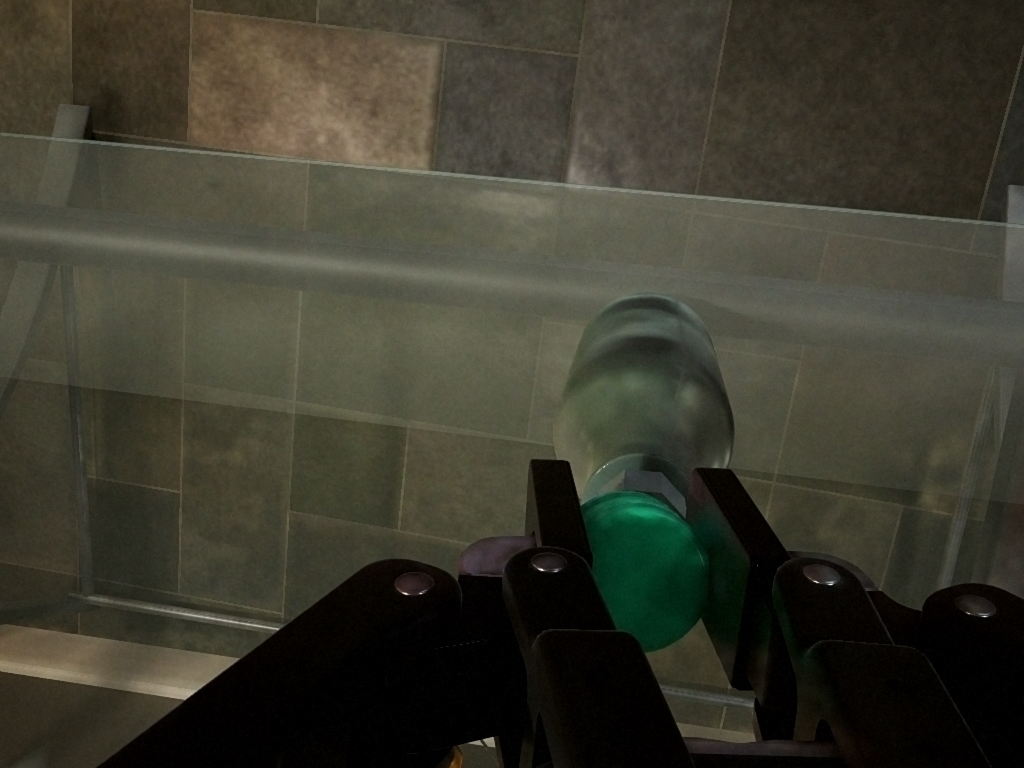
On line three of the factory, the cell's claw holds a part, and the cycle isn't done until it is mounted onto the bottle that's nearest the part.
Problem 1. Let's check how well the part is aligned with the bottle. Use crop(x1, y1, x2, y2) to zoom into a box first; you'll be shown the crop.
crop(500, 420, 760, 680)
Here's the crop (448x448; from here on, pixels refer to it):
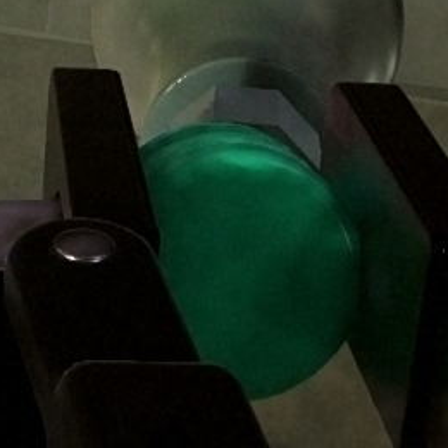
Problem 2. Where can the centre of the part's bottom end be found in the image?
x=210, y=238
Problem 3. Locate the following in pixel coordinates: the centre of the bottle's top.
x=239, y=196
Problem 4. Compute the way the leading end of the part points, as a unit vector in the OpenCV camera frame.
[-0.07, -0.08, 0.99]
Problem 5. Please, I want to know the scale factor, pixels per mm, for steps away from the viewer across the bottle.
7.7
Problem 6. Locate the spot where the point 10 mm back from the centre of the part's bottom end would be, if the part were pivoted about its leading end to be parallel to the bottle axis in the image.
x=207, y=282
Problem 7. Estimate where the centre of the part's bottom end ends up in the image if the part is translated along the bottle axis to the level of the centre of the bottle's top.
x=216, y=160
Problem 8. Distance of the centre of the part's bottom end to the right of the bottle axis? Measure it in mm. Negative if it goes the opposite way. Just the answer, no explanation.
-3
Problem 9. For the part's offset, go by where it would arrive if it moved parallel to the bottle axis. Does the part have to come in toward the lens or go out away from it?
out
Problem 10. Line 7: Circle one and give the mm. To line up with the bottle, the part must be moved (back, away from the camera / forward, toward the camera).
Back, away from the camera, 4 mm
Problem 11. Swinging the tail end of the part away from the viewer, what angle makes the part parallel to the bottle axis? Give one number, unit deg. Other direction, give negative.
11.0
